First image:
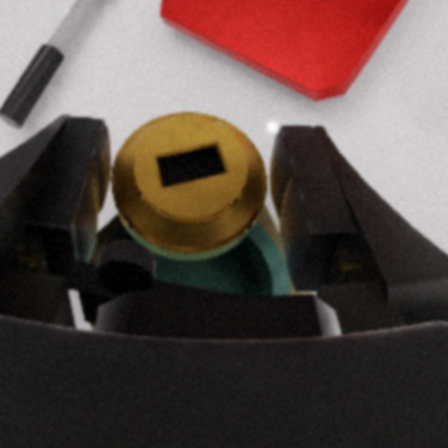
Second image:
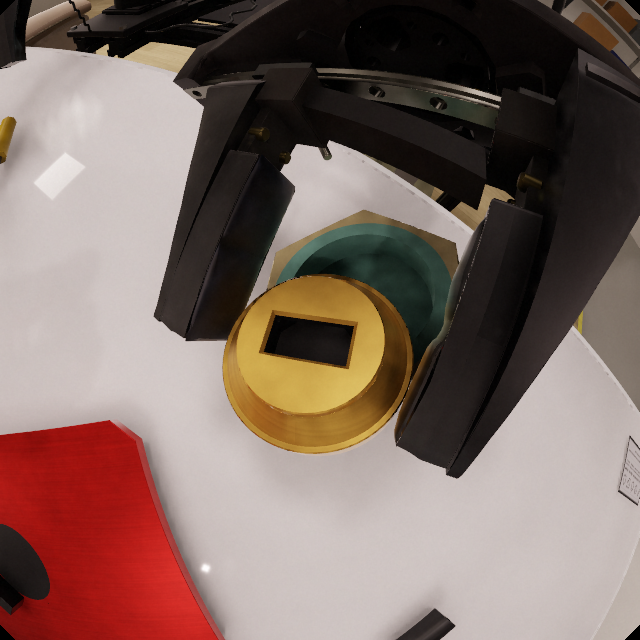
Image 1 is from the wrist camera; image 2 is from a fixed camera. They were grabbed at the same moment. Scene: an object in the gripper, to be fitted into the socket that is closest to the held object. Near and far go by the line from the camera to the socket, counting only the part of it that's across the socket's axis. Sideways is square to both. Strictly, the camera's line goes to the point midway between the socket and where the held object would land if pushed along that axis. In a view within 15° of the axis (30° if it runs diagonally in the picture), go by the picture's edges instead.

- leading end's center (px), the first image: [188, 189]
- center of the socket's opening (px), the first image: [195, 284]
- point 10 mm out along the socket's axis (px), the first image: [201, 274]
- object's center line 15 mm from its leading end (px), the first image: [190, 167]
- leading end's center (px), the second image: [319, 367]
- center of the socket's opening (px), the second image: [358, 290]
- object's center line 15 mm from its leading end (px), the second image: [309, 342]
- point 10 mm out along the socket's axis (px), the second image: [353, 270]
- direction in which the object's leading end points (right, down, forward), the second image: [0.13, 0.48, 0.87]
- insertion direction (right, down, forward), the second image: [0.25, 0.45, 0.85]
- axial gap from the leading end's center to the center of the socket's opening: 6.6 mm
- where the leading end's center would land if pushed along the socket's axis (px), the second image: [325, 375]
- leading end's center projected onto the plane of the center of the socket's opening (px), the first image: [185, 199]

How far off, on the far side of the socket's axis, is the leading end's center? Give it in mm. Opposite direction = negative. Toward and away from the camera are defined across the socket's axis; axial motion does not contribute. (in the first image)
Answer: 23.8

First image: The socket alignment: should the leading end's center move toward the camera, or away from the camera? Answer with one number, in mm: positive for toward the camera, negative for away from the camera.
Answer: 23.8

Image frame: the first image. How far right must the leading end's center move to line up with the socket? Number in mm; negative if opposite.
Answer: 12.6

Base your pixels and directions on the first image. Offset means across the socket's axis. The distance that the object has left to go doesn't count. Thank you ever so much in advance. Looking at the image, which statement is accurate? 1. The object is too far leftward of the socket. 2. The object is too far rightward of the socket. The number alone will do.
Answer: 1

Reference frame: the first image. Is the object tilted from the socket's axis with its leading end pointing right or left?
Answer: right

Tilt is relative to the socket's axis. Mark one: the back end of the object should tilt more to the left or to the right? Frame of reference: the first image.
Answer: right

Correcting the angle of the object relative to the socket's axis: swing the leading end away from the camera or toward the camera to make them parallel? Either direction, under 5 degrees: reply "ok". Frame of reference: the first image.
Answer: toward

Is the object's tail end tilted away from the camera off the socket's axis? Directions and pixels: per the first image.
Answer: no
